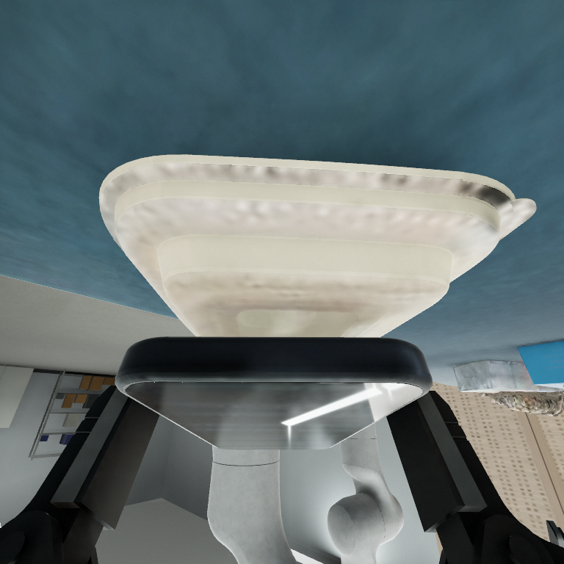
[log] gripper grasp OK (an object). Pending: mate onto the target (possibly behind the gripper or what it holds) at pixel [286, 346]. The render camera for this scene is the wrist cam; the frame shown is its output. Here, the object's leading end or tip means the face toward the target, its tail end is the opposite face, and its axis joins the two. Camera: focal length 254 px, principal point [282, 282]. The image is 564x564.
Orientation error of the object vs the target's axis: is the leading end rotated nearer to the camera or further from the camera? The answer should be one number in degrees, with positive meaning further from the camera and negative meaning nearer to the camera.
+11

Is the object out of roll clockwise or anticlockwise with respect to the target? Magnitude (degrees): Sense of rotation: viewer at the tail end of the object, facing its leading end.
3° anticlockwise

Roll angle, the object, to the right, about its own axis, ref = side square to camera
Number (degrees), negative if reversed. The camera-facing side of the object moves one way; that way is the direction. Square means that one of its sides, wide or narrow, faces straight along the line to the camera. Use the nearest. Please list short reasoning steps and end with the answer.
Across its leading end, its midline runs from [192, 408] to [354, 410]
Square to the camera, that would run from [192, 408] to [354, 410]
So it's rolled about 0°
Final answer: 0
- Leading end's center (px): [274, 409]
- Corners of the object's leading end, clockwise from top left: [105, 330], [442, 335], [326, 433], [220, 433]
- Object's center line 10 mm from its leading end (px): [273, 431]
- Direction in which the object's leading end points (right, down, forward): [0.00, -0.79, 0.62]

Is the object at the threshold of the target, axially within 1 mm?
No
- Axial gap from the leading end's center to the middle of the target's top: 31.4 mm
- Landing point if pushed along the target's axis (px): [275, 348]
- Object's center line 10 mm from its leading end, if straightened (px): [273, 431]
